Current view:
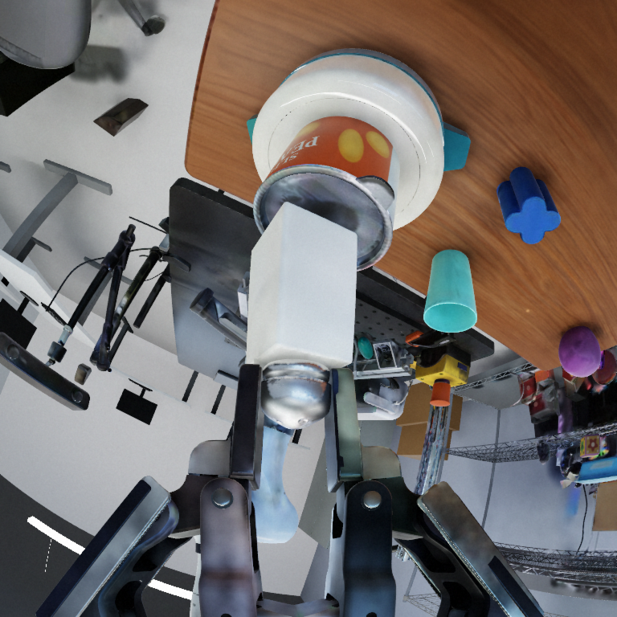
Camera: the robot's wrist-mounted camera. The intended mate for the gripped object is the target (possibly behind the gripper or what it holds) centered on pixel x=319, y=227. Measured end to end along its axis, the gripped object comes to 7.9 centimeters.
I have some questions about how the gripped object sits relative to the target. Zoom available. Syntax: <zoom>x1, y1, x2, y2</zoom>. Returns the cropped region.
<zoom>160, 90, 520, 450</zoom>
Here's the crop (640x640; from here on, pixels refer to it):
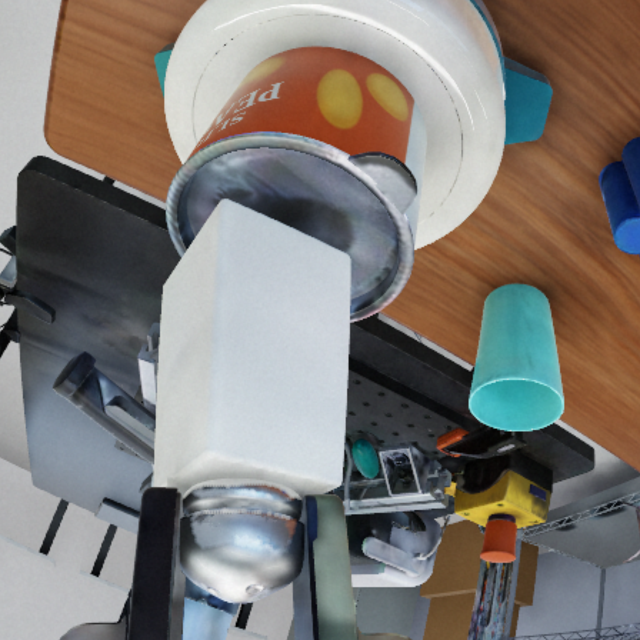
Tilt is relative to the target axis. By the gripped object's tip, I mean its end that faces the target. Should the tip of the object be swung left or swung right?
It should be swung right.
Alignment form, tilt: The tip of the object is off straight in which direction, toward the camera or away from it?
The tip is off straight by 4° away from the camera.
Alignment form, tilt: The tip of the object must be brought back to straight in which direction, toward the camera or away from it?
The tip must be brought back 4° toward the camera.
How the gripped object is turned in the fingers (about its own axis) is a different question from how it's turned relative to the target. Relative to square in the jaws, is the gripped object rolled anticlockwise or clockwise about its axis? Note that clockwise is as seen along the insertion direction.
clockwise
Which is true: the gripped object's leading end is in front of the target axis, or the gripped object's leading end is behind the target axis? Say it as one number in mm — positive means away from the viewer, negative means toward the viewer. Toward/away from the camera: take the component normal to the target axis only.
4.7
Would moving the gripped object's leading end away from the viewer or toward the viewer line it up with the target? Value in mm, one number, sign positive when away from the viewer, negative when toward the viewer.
-4.7
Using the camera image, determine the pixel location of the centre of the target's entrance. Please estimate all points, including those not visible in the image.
(284, 245)
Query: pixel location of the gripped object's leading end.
(253, 268)
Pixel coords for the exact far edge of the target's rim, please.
(257, 308)
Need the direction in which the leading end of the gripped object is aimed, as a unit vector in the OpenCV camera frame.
[0.02, -0.86, 0.51]
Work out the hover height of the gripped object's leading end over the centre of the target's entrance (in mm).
7.2
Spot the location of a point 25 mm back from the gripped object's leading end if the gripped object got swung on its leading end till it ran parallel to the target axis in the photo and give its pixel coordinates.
(221, 347)
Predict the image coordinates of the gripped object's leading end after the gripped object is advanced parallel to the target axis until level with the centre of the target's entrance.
(261, 249)
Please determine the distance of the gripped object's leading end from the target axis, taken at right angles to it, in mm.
6.8
